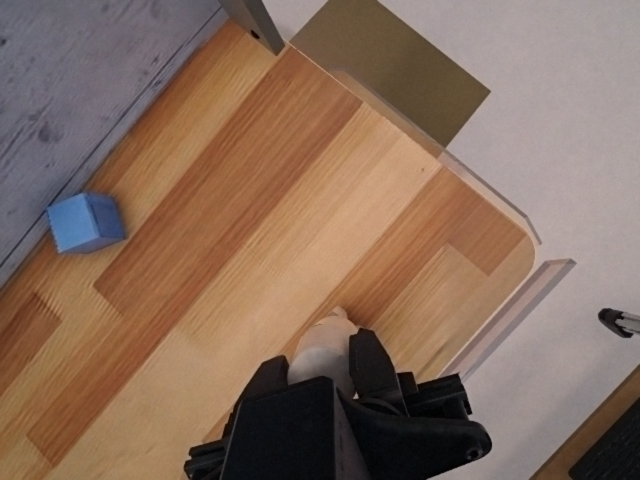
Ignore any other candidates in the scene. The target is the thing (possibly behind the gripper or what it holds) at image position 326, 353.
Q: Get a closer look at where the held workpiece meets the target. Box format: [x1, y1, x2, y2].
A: [260, 300, 390, 430]
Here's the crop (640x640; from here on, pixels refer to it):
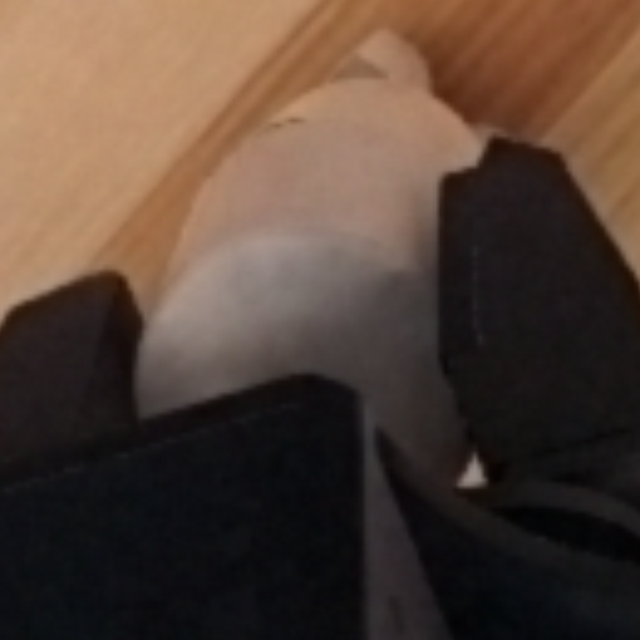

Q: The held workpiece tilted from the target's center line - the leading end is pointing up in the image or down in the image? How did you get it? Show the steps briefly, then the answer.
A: Leading end at (336, 262)
20 mm back along its center line: (318, 345)
If it were straight, that would be at (301, 307)
The difference has a component of 38.5 px down in the image
At about 11.81 px/mm, that's 38.5 / 11.81 = 3.3 mm
Its tail end leans asin(3.3 / 20) = 9° that way, so its leading end points up in the image
So: up

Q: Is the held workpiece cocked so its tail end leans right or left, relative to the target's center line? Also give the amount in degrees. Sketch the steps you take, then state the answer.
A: Leading end at (336, 262)
20 mm back along its center line: (318, 345)
If it were straight, that would be at (301, 307)
The difference has a component of 16.0 px right
At about 11.54 px/mm, that's 16.0 / 11.54 = 1.4 mm
Its tail end leans asin(1.4 / 20) = 4° that way, so its leading end points left
So: right, 4°

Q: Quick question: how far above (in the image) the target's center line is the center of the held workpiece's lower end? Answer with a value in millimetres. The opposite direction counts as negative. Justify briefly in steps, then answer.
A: Leading end at (336, 262), target at (327, 263)
Gap along the axis ≈ 5.5 mm
Pushed straight on, it lands at (344, 250)
Its miss has a component of 12.8 px up in the image
Scale that way ≈ 10.46 px/mm
Offset = 12.8 / 10.46 = 1.2 mm
So: 1.2

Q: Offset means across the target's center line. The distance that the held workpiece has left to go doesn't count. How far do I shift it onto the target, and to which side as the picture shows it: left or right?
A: 1.6 mm to the left

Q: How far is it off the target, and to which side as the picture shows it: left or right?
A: 1.6 mm to the right
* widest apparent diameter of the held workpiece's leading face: 307 px
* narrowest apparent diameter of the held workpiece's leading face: 291 px
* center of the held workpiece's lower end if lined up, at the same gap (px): (319, 274)
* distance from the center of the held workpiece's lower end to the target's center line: 2.0 mm
